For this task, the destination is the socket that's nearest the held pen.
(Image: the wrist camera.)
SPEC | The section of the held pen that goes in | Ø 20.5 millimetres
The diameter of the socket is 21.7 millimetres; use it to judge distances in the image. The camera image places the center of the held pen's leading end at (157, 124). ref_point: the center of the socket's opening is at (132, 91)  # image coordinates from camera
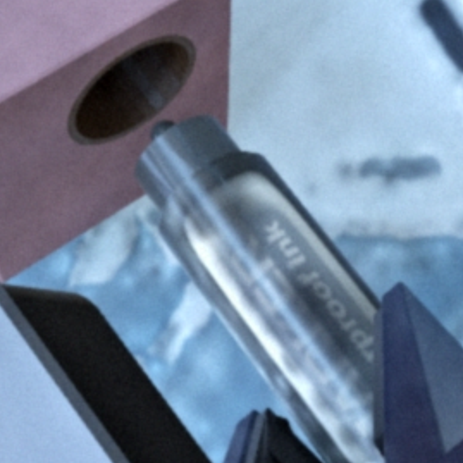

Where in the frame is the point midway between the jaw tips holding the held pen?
(380, 422)
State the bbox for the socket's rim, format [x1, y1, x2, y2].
[75, 41, 188, 139]
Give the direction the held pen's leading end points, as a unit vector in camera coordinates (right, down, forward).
[-0.58, -0.75, 0.31]
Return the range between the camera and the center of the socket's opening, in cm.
21.7 cm
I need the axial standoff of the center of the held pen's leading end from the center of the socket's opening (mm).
7.0
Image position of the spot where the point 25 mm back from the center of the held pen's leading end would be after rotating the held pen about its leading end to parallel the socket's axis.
(250, 242)
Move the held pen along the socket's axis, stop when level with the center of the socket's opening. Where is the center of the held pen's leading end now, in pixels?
(132, 92)
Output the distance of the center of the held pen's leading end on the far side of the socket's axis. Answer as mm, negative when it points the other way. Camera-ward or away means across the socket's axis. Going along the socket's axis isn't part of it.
0.1
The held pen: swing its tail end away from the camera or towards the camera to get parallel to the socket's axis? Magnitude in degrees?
3.2° away
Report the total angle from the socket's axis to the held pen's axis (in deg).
3.3
